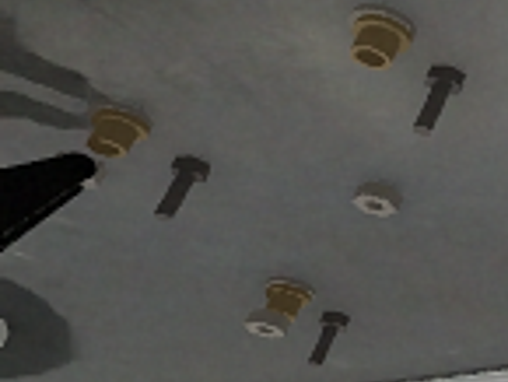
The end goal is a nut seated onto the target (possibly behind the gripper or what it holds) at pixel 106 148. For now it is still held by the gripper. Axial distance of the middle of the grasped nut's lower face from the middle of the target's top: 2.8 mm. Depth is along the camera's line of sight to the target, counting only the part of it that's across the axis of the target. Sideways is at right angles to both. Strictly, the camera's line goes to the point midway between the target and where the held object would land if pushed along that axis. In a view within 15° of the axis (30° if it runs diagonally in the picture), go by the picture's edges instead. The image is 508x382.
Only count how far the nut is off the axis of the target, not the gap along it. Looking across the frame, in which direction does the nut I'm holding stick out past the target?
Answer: To the left.
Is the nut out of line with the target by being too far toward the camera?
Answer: No
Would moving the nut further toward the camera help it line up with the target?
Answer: Yes
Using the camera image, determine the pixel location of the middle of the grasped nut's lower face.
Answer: (83,162)
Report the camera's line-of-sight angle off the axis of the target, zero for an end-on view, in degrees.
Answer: 65°
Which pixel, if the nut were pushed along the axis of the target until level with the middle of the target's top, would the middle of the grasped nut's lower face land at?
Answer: (88,154)
